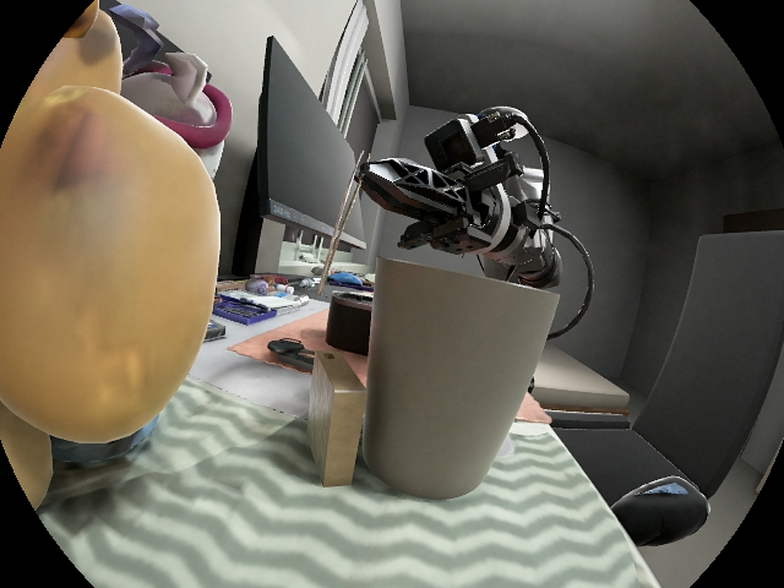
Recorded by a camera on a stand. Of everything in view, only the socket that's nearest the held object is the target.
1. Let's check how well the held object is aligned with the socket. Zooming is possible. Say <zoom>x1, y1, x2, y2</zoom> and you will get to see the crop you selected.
<zoom>220, 250, 390, 420</zoom>
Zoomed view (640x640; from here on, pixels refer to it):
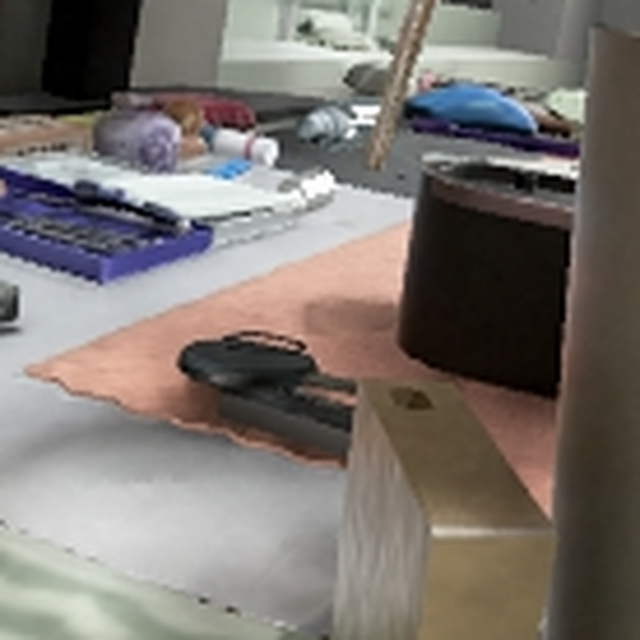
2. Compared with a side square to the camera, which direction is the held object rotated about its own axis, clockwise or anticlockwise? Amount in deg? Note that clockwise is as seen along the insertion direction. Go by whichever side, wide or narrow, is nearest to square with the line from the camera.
Can't tell exactly from this view: probably between 26.0° clockwise and 21.0° anticlockwise. A closer look or another angle would help.
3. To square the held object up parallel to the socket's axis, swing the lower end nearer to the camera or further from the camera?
Further
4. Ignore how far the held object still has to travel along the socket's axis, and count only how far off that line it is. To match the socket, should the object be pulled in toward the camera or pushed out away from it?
Pulled in
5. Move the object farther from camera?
No
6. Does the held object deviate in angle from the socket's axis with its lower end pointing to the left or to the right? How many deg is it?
Left, 6.5°
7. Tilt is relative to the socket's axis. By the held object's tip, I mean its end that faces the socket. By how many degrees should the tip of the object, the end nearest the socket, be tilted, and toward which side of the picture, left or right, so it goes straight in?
6.5° to the right
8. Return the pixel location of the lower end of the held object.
[371, 170]
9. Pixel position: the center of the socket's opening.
[410, 398]
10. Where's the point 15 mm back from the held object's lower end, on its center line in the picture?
[402, 64]
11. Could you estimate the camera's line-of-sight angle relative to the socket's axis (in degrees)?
69.3°
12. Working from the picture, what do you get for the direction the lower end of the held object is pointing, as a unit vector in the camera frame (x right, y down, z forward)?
[-0.22, 0.95, -0.23]
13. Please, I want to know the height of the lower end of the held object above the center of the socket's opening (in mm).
28.6 mm
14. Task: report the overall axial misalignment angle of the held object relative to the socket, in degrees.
20.1°
